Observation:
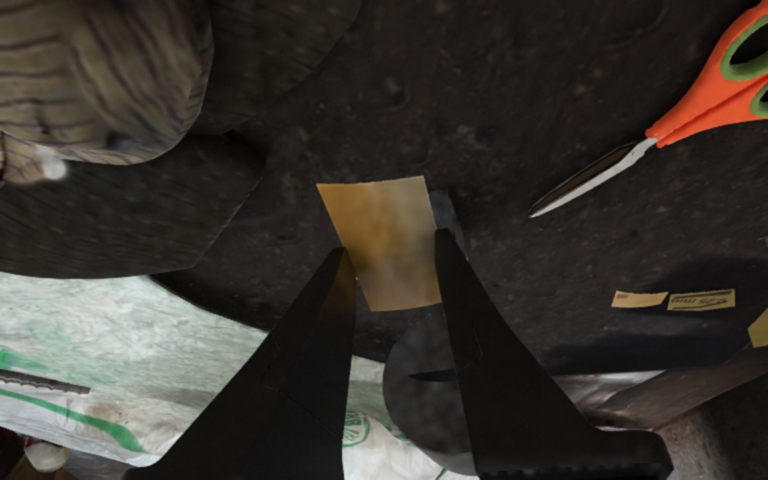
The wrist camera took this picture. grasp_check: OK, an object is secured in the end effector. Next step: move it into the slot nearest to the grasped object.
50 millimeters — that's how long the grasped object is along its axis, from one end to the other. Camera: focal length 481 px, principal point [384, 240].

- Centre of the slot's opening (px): [452, 375]
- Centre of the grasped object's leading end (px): [412, 307]
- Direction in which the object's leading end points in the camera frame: [0.32, 0.78, 0.54]
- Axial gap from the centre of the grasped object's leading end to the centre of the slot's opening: 21.3 mm
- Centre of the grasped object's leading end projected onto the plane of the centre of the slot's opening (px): [429, 335]
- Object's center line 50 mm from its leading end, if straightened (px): [354, 214]

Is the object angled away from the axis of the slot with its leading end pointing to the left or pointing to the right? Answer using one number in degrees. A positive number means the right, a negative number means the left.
1

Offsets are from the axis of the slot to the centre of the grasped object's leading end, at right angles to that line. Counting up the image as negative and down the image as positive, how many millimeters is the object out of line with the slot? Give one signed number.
-15.5 mm

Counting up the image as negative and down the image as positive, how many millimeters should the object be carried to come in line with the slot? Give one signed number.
+15.5 mm

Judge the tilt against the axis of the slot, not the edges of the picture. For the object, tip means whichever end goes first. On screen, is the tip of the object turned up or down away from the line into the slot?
down
